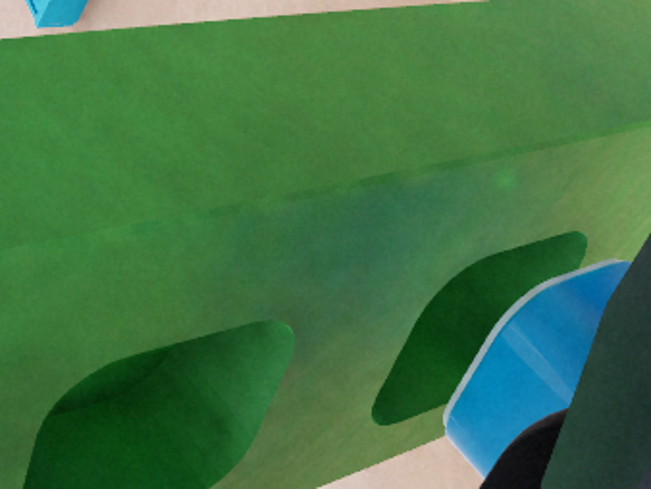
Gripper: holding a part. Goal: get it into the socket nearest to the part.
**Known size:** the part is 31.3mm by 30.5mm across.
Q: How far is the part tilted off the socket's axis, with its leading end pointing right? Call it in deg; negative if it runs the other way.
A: -1
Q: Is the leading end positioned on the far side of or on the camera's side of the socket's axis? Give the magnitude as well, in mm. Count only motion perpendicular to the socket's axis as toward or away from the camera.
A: Camera's side, 12 mm
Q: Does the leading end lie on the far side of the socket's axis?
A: No
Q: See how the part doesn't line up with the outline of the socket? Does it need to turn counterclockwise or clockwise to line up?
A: counterclockwise
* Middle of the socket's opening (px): [482, 329]
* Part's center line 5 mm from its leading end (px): [554, 362]
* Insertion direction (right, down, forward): [-0.64, -0.60, 0.48]
